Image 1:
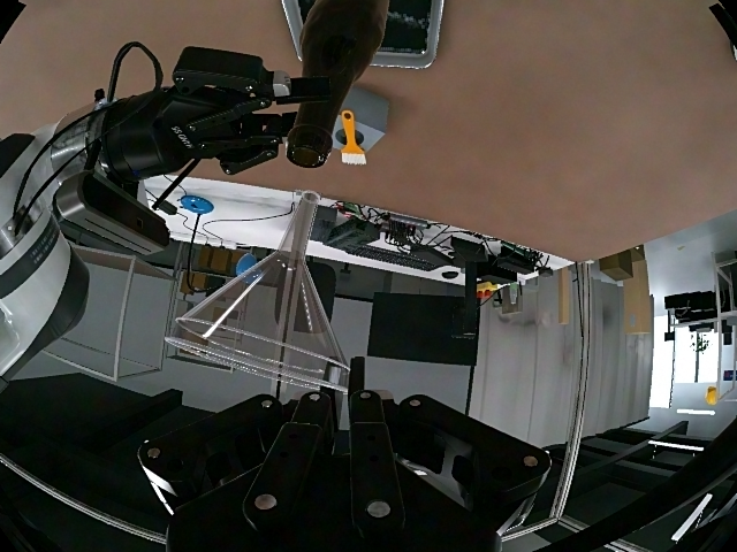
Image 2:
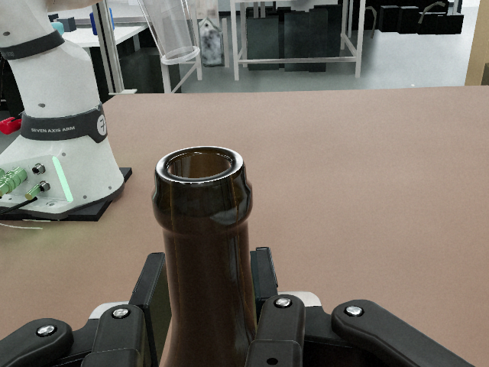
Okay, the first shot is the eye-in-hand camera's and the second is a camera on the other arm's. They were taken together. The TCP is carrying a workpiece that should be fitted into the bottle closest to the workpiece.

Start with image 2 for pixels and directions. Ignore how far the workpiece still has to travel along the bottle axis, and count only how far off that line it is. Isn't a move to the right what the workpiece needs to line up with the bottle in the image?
Yes

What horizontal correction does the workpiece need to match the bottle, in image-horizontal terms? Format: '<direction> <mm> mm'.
right 2.2 mm

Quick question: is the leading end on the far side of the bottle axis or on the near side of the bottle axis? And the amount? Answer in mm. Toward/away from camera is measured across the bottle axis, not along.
10.4 mm to the far side

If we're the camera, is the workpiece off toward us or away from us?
away from us

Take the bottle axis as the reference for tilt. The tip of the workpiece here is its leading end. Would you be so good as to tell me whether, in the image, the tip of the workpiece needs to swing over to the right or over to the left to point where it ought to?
It needs to swing 12° over to the left.

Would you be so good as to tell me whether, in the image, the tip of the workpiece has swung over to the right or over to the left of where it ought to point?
It has swung 12° over to the right.

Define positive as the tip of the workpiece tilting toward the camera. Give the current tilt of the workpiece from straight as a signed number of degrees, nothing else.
-4

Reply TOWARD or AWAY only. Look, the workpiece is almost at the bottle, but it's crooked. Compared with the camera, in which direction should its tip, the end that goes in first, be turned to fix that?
TOWARD
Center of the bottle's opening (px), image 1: (305, 157)
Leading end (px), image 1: (311, 195)
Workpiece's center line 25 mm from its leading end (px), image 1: (299, 227)
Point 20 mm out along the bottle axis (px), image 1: (299, 182)
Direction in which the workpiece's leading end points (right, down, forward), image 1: [0.18, -0.89, 0.41]
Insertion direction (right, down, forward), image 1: [0.11, -0.97, 0.22]
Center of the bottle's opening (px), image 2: (199, 163)
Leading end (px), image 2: (181, 57)
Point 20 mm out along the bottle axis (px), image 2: (193, 101)
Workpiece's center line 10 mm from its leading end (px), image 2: (170, 24)
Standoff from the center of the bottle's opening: 30.9 mm
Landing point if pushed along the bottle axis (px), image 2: (191, 151)
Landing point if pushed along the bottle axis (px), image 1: (319, 156)

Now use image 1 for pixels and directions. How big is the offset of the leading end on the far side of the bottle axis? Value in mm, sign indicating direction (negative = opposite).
-5.0

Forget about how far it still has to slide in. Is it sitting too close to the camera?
Yes
